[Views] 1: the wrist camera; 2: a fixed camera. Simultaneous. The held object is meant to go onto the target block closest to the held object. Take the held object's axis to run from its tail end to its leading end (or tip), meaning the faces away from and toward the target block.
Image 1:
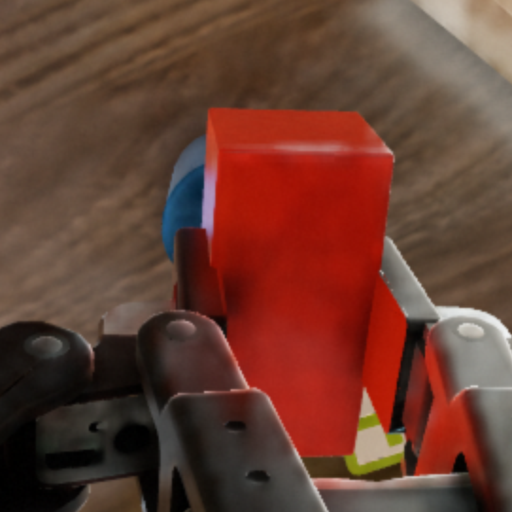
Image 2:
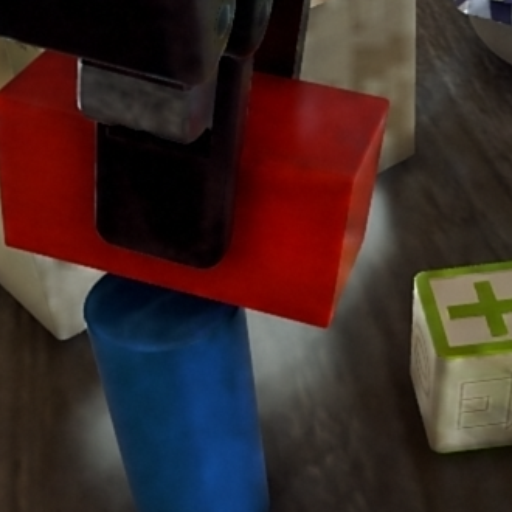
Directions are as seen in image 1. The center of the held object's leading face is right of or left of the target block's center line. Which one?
right

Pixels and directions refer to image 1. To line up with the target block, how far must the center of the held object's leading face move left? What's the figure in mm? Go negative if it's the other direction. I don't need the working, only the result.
8

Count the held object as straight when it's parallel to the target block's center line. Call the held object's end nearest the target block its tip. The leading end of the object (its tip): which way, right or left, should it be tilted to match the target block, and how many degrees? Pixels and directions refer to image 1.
Right, 4°

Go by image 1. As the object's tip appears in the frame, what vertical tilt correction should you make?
Tip tilted down

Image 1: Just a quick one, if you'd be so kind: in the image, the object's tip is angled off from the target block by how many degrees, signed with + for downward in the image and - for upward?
-9°

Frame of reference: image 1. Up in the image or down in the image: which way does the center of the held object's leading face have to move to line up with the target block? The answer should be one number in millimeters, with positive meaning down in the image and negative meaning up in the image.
-4

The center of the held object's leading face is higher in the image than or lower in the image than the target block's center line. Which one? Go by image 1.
lower
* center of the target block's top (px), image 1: (231, 228)
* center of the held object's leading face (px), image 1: (272, 252)
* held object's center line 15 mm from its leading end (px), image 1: (283, 283)
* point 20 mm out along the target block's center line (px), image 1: (234, 251)
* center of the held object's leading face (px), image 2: (188, 243)
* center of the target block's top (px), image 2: (162, 297)
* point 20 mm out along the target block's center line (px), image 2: (145, 206)
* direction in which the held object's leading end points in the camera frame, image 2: [-0.09, 0.75, 0.65]
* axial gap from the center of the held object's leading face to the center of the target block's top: 7 mm
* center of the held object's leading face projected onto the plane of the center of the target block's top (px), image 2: (193, 272)
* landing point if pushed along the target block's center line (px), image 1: (270, 244)
